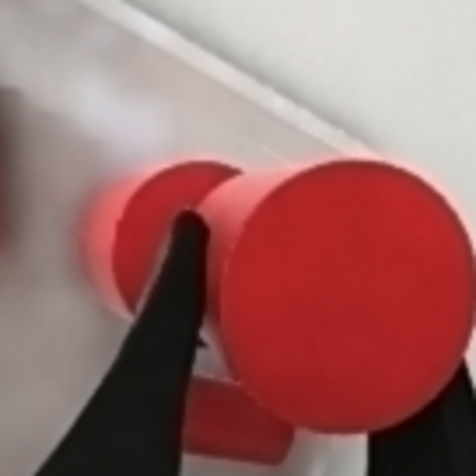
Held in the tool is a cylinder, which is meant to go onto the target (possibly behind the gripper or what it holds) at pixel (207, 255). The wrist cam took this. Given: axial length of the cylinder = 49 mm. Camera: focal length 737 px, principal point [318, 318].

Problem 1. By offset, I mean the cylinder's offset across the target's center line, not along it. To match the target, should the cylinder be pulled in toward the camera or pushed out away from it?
Pulled in

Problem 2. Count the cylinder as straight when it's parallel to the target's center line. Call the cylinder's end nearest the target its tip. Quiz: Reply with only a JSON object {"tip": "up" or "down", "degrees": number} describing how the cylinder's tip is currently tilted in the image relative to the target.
{"tip": "up", "degrees": 3}

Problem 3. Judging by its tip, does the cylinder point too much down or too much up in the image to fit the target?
up

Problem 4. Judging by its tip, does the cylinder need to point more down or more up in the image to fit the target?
down

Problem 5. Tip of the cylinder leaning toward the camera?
No

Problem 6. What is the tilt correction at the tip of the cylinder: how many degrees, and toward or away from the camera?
8° toward the camera
